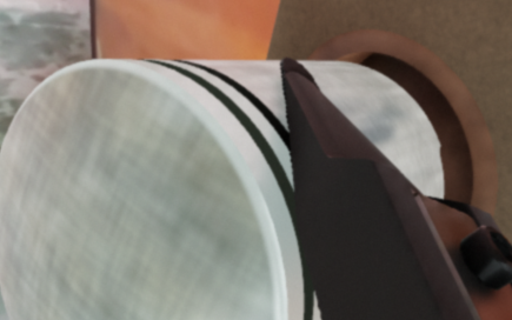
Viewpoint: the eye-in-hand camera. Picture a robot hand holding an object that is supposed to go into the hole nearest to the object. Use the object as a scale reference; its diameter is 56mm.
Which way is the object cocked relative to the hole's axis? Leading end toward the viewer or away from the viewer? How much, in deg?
away, 18.3°
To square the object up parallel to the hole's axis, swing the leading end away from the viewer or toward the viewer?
toward
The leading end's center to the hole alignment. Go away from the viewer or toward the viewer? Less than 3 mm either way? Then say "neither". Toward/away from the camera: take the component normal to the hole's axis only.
neither
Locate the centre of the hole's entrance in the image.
[372, 159]
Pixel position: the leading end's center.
[330, 176]
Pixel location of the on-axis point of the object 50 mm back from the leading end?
[198, 229]
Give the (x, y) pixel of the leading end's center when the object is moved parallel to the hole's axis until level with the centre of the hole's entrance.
[372, 159]
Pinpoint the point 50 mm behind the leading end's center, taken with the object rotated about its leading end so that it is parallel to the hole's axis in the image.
[148, 249]
